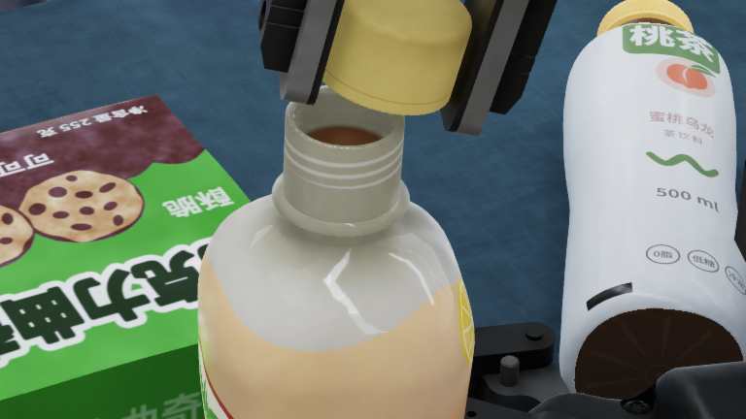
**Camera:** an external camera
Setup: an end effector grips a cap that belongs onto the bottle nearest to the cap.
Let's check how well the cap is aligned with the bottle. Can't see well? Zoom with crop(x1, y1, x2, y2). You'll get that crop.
crop(220, 0, 570, 350)
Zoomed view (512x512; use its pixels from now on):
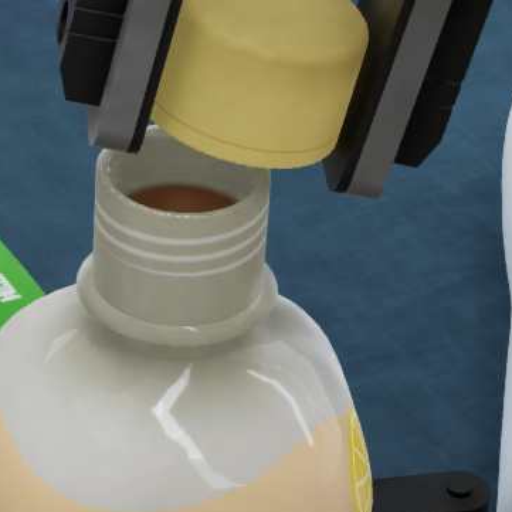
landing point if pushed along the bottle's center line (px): (232, 161)
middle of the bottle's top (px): (183, 169)
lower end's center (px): (235, 112)
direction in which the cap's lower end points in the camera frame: [-0.26, 0.82, 0.51]
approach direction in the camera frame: [-0.05, 0.82, 0.57]
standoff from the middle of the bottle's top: 8 mm
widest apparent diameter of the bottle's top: 175 px
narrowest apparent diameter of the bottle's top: 94 px
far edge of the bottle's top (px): (186, 122)
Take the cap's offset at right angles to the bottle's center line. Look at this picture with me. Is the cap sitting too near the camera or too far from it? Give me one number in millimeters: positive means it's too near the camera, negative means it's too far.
-3 mm
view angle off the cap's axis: 62.5°
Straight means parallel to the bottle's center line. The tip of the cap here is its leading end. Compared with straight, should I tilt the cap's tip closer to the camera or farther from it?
Farther from the camera.
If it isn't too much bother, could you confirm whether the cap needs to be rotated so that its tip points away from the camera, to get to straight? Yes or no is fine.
Yes
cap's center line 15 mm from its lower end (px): (263, 24)
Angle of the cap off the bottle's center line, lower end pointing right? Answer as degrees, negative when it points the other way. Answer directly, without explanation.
-12.4
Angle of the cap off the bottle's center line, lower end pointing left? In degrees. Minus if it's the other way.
12.4
